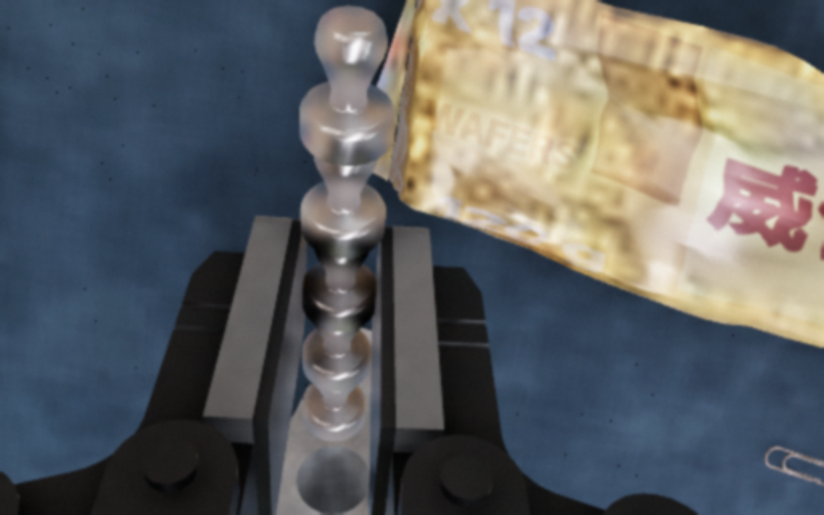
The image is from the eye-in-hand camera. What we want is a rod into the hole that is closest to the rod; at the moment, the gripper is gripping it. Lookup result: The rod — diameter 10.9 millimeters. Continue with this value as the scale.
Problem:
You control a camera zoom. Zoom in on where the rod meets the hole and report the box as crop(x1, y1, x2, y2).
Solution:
crop(150, 175, 490, 515)
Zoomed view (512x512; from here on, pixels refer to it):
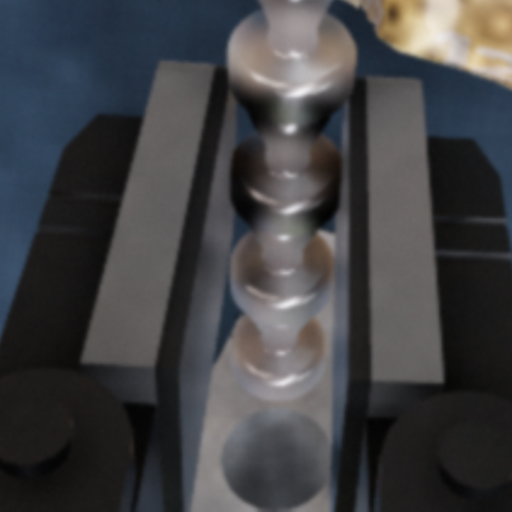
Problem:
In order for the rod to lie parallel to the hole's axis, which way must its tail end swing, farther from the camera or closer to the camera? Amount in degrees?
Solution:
0°
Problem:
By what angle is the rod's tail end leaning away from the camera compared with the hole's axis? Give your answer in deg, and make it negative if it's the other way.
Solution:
0
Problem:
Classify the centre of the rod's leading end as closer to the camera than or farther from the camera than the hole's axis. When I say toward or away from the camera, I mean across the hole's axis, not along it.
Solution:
farther
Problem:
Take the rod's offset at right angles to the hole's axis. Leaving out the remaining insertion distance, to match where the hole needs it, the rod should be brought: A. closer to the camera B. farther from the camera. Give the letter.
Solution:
A
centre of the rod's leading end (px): [278, 361]
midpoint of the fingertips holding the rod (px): [284, 194]
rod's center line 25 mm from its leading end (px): [284, 233]
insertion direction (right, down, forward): [-0.08, 0.67, 0.74]
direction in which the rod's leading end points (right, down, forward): [-0.10, 0.67, 0.74]
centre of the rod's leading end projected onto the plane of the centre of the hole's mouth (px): [276, 446]
